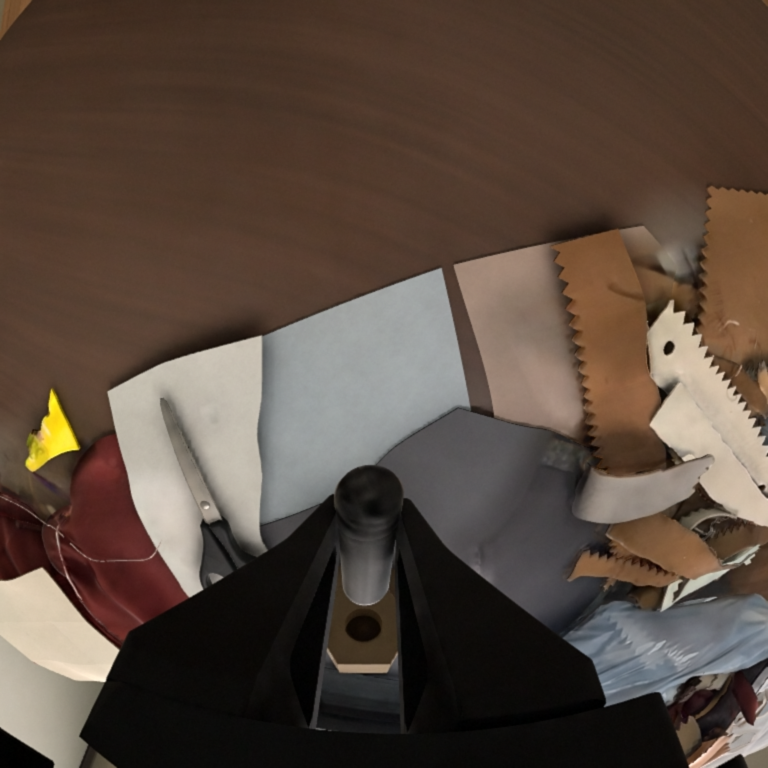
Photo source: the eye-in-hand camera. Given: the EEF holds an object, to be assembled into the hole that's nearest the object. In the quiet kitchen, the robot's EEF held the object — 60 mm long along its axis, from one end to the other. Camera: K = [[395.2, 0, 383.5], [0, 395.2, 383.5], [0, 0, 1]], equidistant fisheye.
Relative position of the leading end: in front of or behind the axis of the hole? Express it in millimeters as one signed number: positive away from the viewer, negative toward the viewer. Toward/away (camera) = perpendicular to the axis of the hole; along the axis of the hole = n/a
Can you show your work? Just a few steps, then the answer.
Leading end at (365, 589), hole at (363, 624)
Gap along the axis ≈ 64.4 mm
Pushed straight in, it lands at (362, 633)
Its miss has a component of 8.6 px toward the viewer
Scale that way ≈ 1.81 px/mm
Offset = 8.6 / 1.81 = 4.8 mm
So: -4.8

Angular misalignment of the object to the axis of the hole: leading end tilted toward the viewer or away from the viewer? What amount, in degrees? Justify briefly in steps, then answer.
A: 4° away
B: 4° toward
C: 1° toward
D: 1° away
Leading end at (365, 589)
50 mm back along its center line: (366, 509)
If it were straight, that would be at (368, 519)
The difference has a component of 10.0 px away from the viewer
At about 3.22 px/mm, that's 10.0 / 3.22 = 3.1 mm
Its tail end leans asin(3.1 / 50) = 4° that way, so its leading end points toward the viewer
So: B
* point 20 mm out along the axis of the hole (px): (364, 613)
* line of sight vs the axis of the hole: 16°
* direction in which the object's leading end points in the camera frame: [-0.05, 0.81, 0.58]
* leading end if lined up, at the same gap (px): (366, 577)
